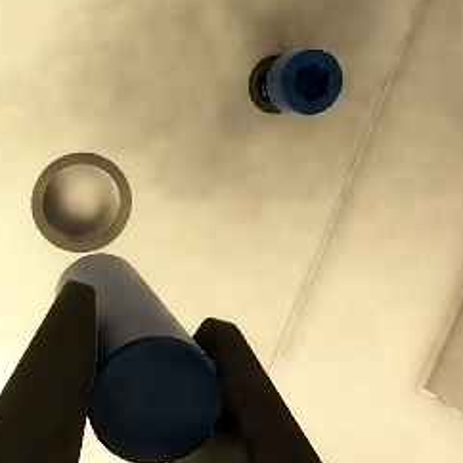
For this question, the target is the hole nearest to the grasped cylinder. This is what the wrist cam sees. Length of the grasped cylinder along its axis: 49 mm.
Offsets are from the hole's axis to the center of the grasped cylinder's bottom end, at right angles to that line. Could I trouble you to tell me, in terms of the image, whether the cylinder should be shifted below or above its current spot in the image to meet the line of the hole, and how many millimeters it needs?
Above, 11.7 mm
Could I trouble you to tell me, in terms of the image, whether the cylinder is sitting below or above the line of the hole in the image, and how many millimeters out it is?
Below, 11.7 mm
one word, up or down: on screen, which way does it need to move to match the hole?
up
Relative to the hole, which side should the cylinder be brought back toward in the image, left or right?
Right
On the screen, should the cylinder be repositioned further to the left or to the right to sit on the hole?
It should be repositioned further to the right.
